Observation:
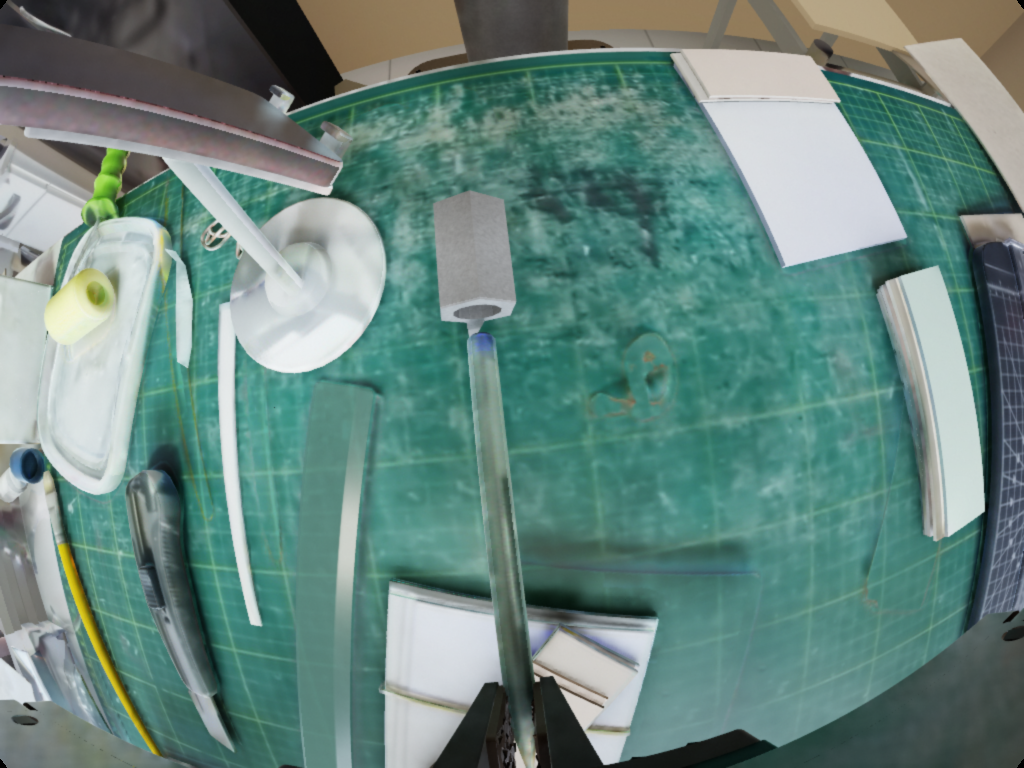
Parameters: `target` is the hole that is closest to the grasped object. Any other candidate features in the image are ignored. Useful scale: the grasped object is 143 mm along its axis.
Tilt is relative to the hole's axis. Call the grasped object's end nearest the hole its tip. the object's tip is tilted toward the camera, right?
no

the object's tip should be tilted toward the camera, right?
yes

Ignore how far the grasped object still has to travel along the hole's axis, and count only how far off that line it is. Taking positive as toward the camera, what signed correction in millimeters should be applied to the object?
+9.9 mm

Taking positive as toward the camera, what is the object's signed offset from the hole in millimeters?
-9.9 mm

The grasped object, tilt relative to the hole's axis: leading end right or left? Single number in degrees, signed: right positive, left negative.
0

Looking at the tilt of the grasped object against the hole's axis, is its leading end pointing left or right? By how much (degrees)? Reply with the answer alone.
0°

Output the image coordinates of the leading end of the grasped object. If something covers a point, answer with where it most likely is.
(480, 337)

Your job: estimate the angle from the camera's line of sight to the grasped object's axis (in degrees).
63

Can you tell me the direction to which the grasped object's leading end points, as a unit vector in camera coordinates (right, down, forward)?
[-0.11, -0.93, 0.35]

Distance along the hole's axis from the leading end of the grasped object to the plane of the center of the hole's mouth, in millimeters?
5.8 mm

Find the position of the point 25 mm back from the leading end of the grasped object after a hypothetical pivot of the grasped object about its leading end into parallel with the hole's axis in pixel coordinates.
(488, 412)

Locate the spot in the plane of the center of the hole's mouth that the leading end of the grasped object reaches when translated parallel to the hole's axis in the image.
(479, 320)
